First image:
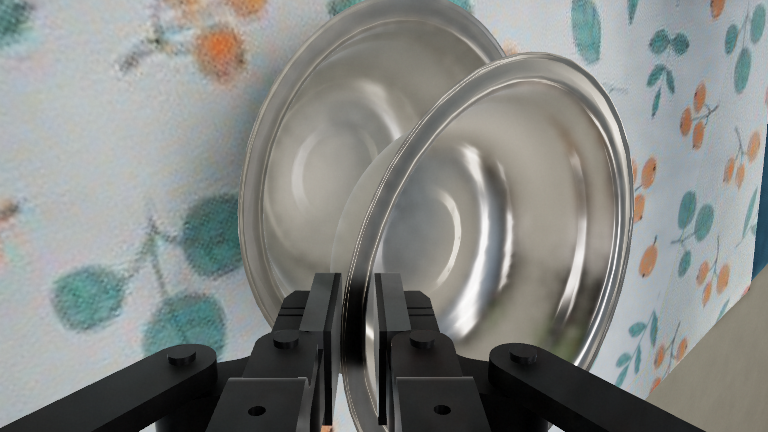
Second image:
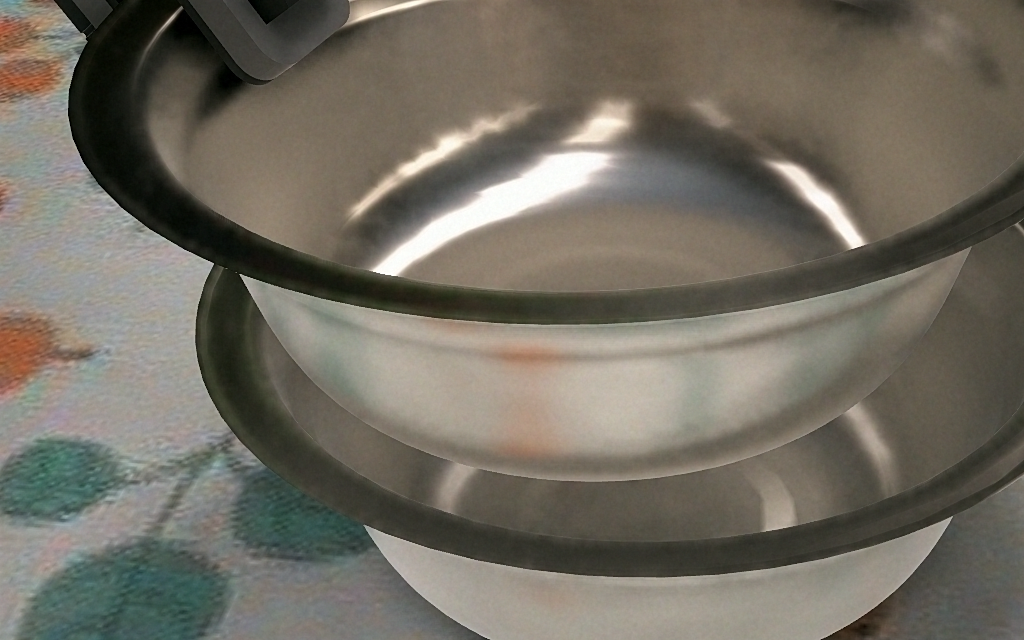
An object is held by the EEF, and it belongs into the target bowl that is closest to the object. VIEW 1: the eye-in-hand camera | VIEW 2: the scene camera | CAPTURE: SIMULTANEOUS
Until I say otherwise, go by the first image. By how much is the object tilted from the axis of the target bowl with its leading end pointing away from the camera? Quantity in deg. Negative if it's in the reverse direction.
0
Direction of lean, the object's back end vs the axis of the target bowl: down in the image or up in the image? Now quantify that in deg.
0 degrees
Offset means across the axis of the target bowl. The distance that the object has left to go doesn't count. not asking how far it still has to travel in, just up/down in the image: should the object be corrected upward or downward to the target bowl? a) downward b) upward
b
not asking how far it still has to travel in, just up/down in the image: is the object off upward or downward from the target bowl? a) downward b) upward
a
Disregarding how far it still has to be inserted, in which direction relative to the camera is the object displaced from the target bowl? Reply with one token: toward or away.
away
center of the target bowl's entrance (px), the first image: (411, 194)
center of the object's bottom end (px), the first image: (417, 244)
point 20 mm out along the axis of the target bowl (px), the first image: (453, 205)
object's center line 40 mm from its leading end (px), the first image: (506, 276)
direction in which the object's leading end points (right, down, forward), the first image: [-0.65, -0.21, 0.73]
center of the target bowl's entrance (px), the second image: (650, 282)
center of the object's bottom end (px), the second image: (603, 329)
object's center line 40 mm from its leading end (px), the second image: (594, 70)
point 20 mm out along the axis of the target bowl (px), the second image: (648, 163)
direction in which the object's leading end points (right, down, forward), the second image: [0.05, 0.84, 0.55]
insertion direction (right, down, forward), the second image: [0.05, 0.84, 0.54]
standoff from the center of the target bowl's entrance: 3 mm
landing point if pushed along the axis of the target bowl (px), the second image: (603, 347)
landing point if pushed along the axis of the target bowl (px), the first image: (411, 242)
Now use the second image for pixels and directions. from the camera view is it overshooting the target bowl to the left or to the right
to the left
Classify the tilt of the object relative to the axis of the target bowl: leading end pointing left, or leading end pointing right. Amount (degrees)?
0 degrees
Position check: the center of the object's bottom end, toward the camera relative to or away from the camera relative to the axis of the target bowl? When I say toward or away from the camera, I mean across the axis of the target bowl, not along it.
toward
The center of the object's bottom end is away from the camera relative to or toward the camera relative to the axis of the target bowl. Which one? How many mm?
toward, 17 mm
